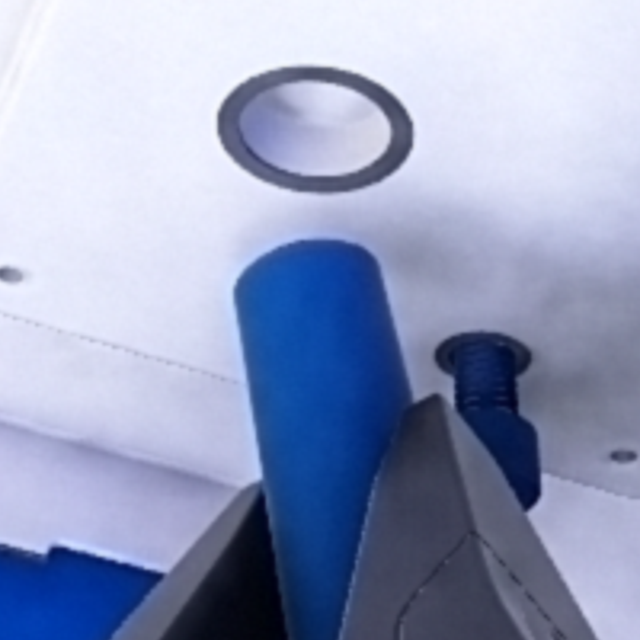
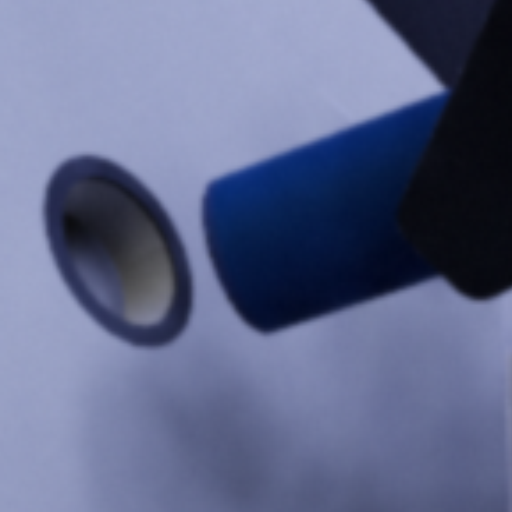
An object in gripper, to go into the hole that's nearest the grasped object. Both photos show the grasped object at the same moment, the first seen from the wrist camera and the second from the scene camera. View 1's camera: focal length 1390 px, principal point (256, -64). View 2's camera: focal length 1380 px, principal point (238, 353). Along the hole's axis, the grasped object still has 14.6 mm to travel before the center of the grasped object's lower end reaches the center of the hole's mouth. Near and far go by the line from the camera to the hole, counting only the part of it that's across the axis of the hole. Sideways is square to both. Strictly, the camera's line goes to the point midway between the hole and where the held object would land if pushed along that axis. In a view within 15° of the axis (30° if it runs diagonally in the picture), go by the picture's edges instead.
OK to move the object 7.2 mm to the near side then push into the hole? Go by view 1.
No. Swing the object's back end 14° left, pivoting on its leading end. Then make that move, and slide it straight in.
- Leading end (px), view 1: (306, 281)
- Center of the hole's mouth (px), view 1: (314, 132)
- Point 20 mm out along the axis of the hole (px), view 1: (302, 285)
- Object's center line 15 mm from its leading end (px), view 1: (333, 408)
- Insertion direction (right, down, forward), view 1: [0.10, -0.67, 0.74]
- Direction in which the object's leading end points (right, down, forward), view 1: [-0.15, -0.66, 0.74]
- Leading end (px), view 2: (238, 258)
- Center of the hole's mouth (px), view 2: (122, 250)
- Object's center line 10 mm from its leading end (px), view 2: (331, 224)
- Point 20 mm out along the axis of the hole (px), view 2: (267, 171)
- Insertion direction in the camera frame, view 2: [-0.76, 0.35, 0.55]
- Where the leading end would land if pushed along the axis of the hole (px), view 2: (132, 312)
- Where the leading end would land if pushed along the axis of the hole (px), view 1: (315, 173)
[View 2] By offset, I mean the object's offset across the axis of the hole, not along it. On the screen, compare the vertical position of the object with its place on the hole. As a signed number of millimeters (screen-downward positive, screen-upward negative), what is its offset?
+6.2 mm
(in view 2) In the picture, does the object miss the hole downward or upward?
It misses downward in the picture.
